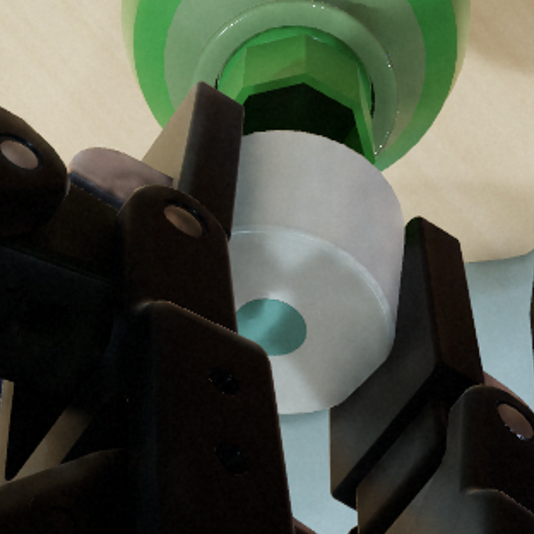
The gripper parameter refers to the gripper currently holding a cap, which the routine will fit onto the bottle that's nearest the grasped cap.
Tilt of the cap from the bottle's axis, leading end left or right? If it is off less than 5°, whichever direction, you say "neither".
right

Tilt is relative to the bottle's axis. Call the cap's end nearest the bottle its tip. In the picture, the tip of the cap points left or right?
right

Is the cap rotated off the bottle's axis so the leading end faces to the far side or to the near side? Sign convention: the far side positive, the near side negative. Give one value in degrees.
-11.4

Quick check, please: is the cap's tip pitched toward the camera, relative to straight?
Yes

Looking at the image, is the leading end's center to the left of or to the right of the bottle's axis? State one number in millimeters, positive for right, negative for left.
0.2
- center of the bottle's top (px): (292, 150)
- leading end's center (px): (292, 219)
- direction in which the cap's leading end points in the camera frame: [0.14, -0.49, 0.86]
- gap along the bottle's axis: 22.7 mm
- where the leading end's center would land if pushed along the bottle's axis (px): (294, 148)
